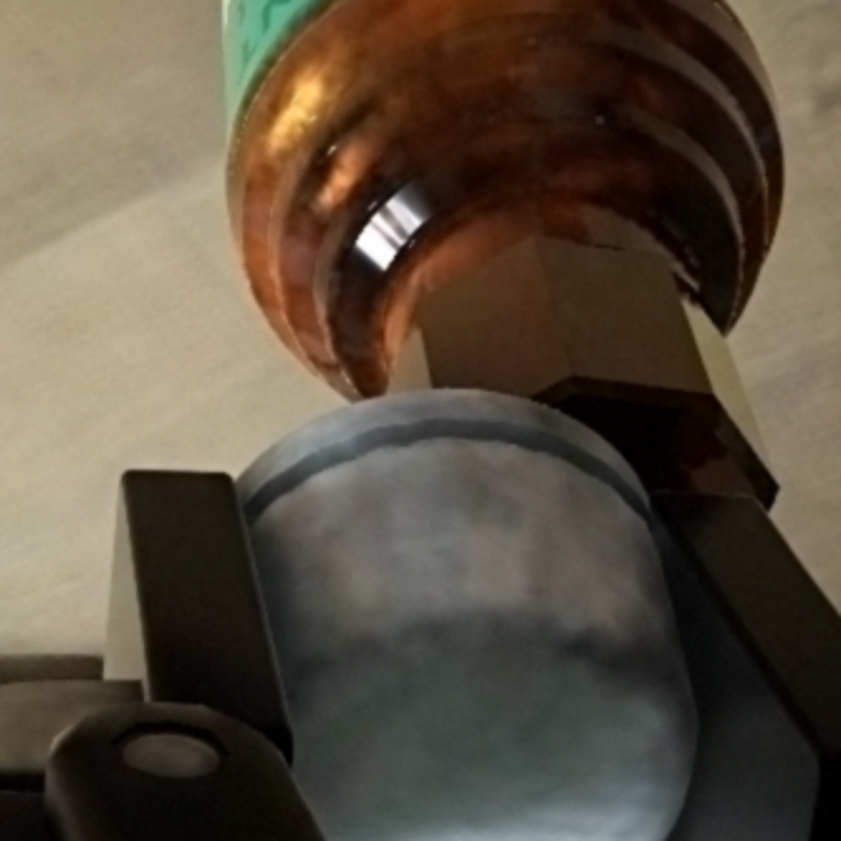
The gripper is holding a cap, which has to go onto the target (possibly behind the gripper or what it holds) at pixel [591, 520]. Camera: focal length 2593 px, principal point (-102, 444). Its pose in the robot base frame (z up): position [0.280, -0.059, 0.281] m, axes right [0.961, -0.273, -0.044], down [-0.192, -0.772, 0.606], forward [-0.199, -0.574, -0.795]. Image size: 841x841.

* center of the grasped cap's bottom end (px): (424, 566)
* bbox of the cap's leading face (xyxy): [197, 385, 655, 728]
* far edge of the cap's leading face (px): (464, 723)
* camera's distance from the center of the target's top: 17.9 cm
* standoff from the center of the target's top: 0.50 cm
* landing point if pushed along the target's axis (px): (415, 517)

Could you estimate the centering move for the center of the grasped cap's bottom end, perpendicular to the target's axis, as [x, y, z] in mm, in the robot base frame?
[11.2, -3.0, 0.0]

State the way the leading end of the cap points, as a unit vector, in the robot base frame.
[0.00, 0.02, -1.00]

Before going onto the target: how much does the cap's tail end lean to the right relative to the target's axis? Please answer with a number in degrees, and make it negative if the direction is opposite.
0

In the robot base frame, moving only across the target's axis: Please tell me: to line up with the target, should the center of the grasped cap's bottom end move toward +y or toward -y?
-y

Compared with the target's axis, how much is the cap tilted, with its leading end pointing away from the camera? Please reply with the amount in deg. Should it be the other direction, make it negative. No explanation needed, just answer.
-1

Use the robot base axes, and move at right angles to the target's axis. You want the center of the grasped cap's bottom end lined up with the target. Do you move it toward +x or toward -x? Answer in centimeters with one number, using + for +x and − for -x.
+1.12

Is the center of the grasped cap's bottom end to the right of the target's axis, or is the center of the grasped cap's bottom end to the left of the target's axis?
left

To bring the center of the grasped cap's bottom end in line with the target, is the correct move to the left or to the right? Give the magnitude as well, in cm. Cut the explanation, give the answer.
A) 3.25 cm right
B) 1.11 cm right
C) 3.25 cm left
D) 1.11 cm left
B
